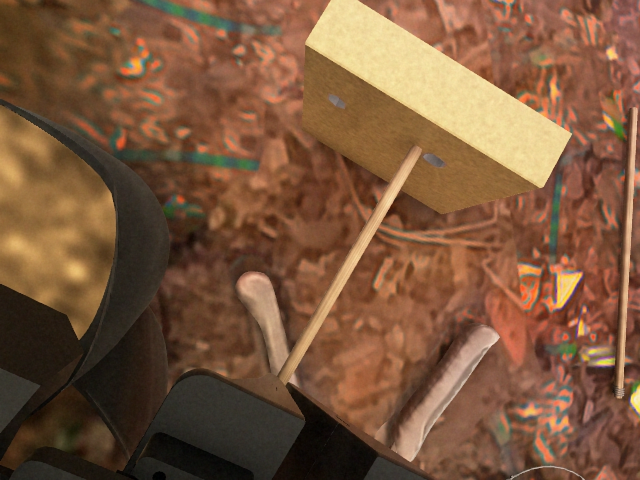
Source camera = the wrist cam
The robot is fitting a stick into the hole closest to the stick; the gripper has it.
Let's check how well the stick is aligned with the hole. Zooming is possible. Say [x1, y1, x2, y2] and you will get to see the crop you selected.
[360, 110, 460, 210]
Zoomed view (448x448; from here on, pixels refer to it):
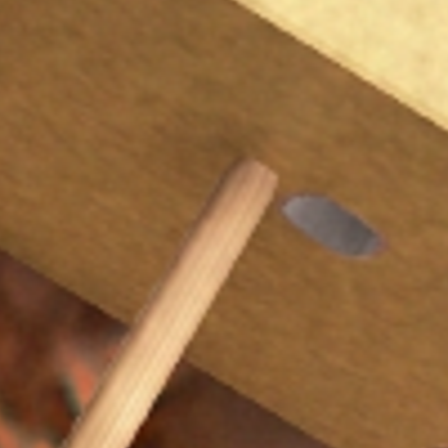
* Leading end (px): (255, 169)
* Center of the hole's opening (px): (331, 226)
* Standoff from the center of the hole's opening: 0.9 mm
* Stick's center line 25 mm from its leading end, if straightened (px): (127, 394)
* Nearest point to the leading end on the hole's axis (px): (327, 234)
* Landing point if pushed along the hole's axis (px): (260, 161)
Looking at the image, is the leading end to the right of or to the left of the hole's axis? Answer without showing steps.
Left
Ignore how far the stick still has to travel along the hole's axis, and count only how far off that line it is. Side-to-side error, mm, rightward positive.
-8.9 mm
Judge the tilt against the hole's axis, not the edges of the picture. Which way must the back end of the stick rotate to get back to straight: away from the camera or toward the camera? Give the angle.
Toward the camera, 3°
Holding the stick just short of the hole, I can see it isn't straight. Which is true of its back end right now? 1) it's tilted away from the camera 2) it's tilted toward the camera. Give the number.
1
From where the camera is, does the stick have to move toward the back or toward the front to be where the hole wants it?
back
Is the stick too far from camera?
No
